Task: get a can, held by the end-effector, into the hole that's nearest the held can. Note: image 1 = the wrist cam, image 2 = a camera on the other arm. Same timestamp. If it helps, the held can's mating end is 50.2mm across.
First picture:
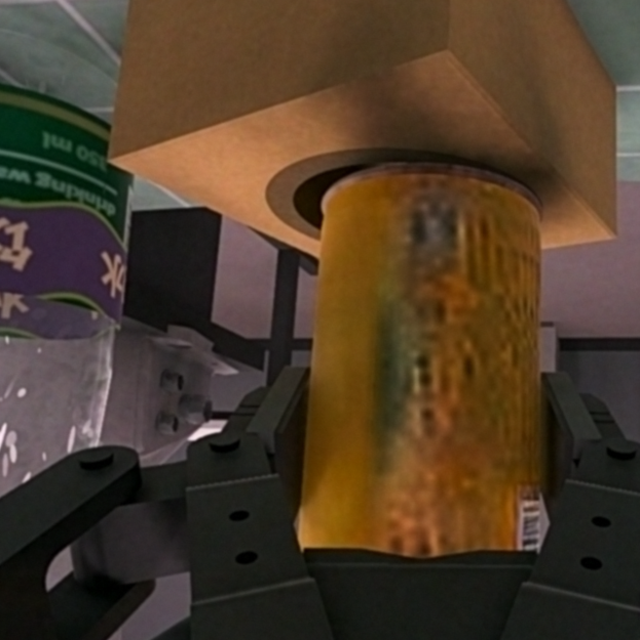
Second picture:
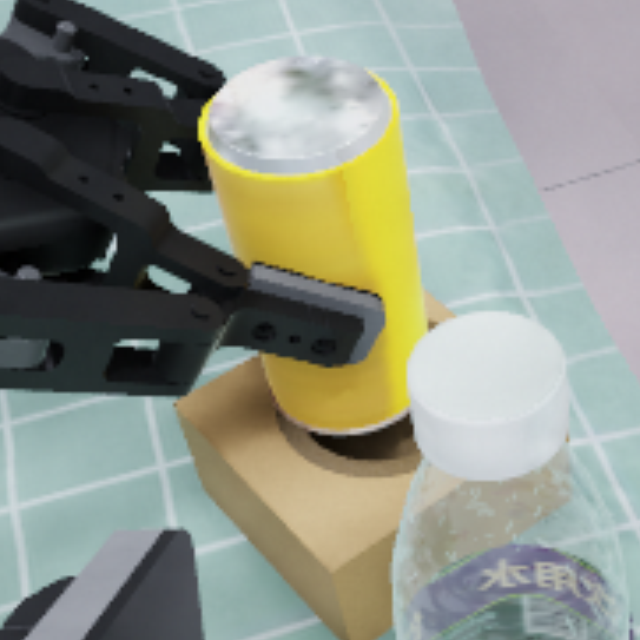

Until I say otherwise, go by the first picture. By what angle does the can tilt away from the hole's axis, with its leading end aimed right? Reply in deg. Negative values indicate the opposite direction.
0
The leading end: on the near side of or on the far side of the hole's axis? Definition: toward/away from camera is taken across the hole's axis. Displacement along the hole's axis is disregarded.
near side
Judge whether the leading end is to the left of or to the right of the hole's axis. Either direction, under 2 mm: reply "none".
right
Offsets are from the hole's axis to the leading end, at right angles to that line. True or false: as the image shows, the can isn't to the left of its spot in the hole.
True
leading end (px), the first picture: (432, 212)
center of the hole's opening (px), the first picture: (405, 213)
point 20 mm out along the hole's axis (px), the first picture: (401, 293)
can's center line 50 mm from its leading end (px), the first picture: (424, 429)
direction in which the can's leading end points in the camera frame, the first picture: [0.03, -0.98, 0.18]
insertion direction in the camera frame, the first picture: [0.04, -0.98, 0.18]
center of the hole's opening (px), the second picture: (384, 392)
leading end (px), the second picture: (352, 374)
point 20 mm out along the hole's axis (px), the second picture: (376, 348)
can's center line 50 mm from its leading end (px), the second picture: (327, 254)
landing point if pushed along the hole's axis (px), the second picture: (353, 380)
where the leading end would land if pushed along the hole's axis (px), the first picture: (433, 200)
